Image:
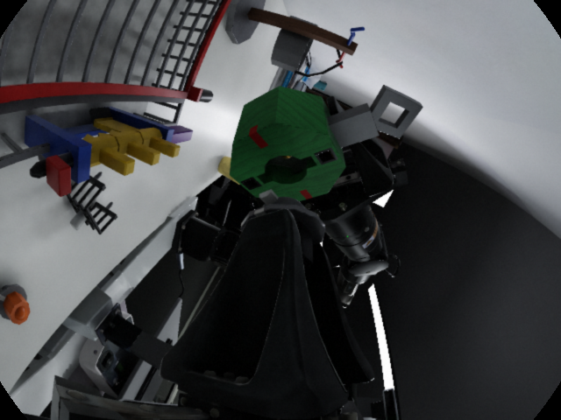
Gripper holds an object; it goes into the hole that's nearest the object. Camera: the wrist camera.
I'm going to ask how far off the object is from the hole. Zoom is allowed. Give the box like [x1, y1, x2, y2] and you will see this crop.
[230, 100, 350, 220]
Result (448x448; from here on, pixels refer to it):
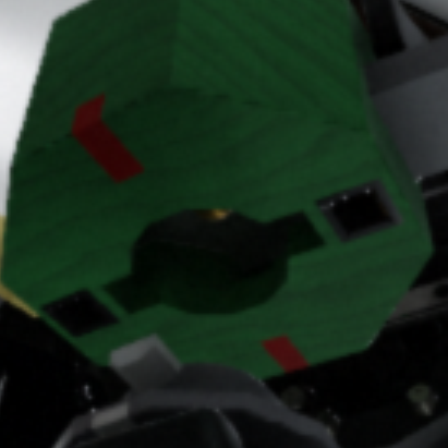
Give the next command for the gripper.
Swing the object's tail end 7.7° farther from the camera, pivoting on its leading end. Then guide it straight in.
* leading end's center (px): (202, 412)
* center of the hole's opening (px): (210, 265)
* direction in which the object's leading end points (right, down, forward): [0.04, -0.77, 0.63]
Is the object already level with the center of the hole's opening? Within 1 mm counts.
no
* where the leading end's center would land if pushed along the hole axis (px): (209, 266)
